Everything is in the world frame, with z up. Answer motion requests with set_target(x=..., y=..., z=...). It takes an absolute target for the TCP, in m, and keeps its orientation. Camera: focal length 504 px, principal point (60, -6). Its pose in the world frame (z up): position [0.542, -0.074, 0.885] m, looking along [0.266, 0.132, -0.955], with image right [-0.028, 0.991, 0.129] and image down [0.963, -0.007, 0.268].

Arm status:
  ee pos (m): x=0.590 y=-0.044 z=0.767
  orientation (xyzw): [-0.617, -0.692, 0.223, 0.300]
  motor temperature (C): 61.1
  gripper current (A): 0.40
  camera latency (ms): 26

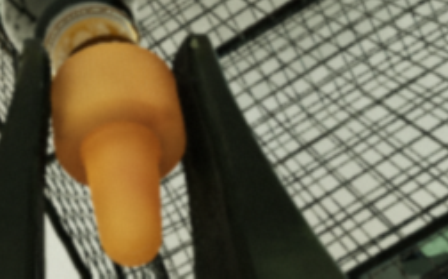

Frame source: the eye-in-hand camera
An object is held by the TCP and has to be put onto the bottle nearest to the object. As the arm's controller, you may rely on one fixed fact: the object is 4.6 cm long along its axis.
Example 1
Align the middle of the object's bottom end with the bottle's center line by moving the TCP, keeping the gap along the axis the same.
set_target(x=0.590, y=-0.044, z=0.767)
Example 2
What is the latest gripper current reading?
0.40 A
